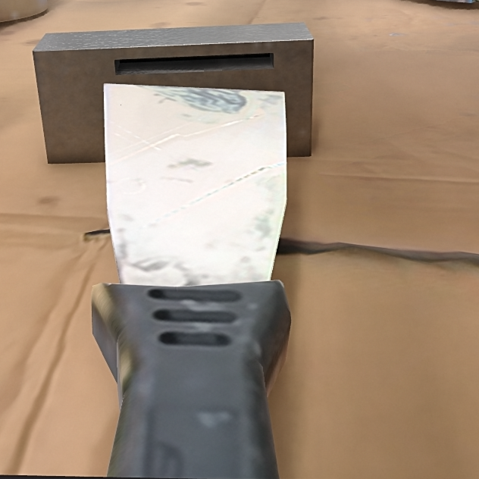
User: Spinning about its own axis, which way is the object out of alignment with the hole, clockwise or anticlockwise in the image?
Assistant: It's out clockwise.

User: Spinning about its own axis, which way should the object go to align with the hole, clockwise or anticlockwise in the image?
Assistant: It should go anticlockwise.

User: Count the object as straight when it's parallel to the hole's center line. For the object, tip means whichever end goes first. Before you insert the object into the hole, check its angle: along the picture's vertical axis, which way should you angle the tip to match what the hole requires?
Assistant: Down

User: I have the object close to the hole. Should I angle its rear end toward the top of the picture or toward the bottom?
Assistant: Top

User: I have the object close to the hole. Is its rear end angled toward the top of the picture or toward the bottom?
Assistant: Bottom

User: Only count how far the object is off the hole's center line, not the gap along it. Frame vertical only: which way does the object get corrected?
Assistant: Toward the bottom
